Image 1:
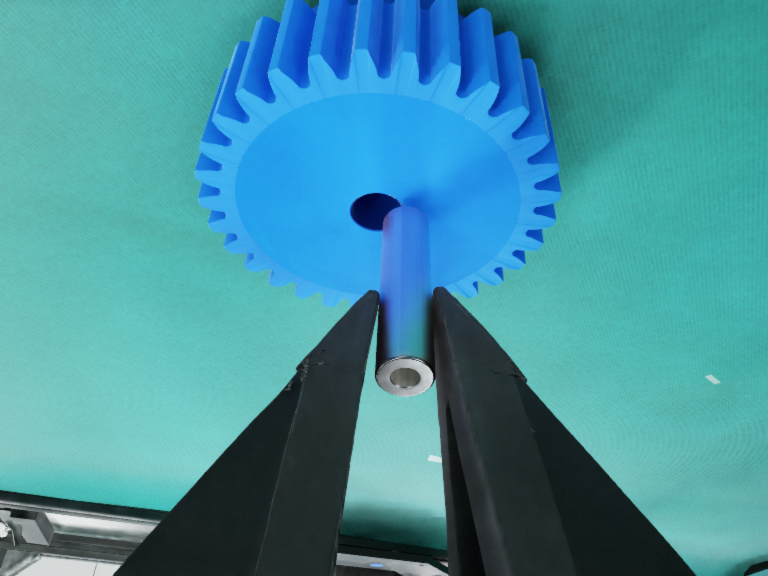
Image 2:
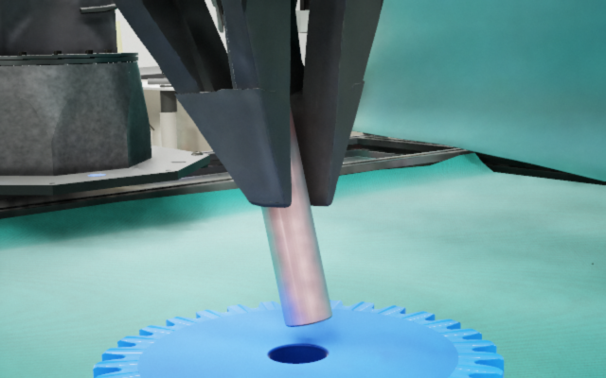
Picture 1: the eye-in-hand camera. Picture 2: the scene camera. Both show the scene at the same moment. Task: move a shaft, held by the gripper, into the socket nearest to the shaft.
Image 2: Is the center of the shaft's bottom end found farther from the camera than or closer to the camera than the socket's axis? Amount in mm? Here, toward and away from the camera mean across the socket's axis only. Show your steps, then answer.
Image 2: leading end at (309, 321), socket at (298, 353)
Image 1: leading end at (405, 224), socket at (377, 213)
Let g be the gap along the axis, d the offset away from image 2's camera, and s the offset to the right in image 2
s ≈ 2.9 mm
In image 2 it looks 7.8 mm out along the axis: 0.95 g + 0.32 d = 7.8
In image 1 it looks 7.7 mm across the axis (right is positive): 0.79 d + 0.61 s = 7.7
Solving: g = 5.7 mm, d = 7.5 mm
=> 7.5 mm farther
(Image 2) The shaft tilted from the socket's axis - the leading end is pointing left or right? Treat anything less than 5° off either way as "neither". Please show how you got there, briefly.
Leading end at (309, 321)
20 mm back along its center line: (293, 242)
If it were straight, that would be at (307, 242)
The difference has a component of 14.0 px left
At about 4.05 px/mm, that's 14.0 / 4.05 = 3.5 mm
Its rear end leans asin(3.5 / 20) = 10° that way, so its leading end points right
=> right
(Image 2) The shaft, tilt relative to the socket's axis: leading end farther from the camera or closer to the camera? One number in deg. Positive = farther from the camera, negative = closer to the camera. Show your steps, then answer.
If it were straight, the shaft would be seen about 73° from end-on
It's seen about 81° from end-on
Its rear end leans 81 - 73 = 8° farther from the camera, so its leading end points closer to the camera
=> -8
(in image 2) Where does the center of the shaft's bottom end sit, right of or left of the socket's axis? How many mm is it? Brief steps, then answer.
Leading end at (309, 321), socket at (298, 353)
Gap along the axis ≈ 5.7 mm
Pushed straight in, it lands at (309, 342)
Its miss has a component of 11.9 px right
Scale that way ≈ 4.07 px/mm
Offset = 11.9 / 4.07 = 2.9 mm
=> 2.9 mm right
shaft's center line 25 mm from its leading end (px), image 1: (405, 285)
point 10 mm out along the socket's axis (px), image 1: (375, 240)
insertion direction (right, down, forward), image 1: [0.04, -0.80, 0.60]
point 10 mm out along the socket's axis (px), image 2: (297, 313)
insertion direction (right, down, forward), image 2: [0.03, 0.99, 0.16]
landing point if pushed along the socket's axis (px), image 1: (406, 209)
